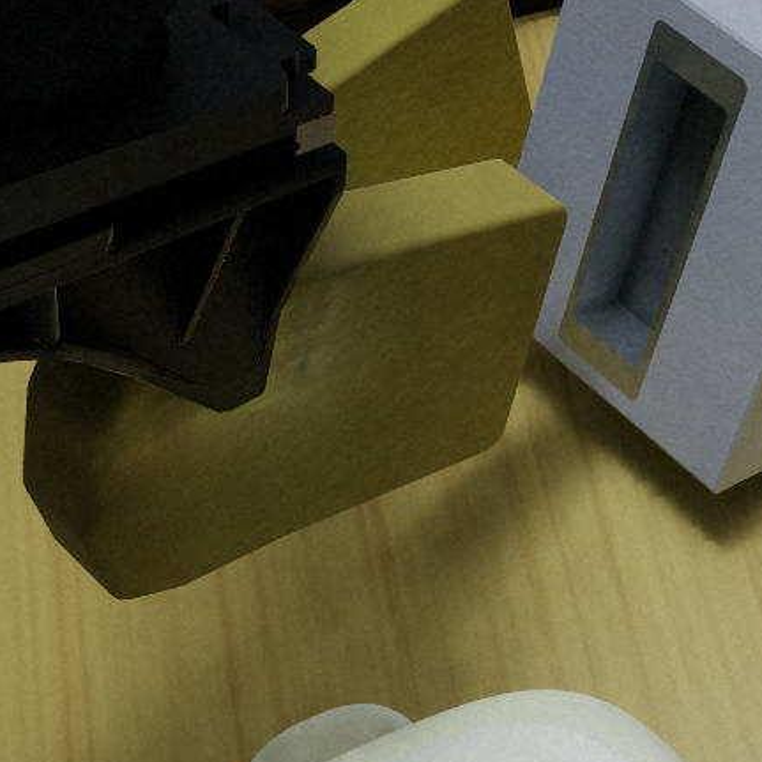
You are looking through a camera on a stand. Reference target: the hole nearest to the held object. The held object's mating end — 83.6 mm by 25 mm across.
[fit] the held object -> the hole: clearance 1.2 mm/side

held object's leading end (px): (505, 305)
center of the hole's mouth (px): (645, 220)
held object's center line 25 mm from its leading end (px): (439, 328)
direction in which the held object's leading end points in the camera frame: [0.59, -0.30, 0.75]
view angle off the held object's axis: 47.6°
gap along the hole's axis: 29 mm
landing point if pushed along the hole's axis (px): (580, 280)
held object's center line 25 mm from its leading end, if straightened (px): (436, 328)
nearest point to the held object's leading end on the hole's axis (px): (569, 244)
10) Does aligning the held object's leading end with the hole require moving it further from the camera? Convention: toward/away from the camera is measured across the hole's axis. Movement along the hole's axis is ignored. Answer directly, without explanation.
no
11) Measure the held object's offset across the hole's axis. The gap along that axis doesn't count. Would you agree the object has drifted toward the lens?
No
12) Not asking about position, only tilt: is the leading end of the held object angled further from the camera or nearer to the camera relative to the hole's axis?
further
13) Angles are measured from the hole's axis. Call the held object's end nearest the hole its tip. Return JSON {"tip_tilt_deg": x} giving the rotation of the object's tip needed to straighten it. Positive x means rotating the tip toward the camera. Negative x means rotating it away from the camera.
{"tip_tilt_deg": 2.7}
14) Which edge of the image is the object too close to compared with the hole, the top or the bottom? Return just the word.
bottom
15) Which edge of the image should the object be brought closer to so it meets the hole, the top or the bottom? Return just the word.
top
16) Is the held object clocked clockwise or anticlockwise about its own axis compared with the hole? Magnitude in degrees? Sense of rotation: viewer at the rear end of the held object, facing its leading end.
1.3° anticlockwise
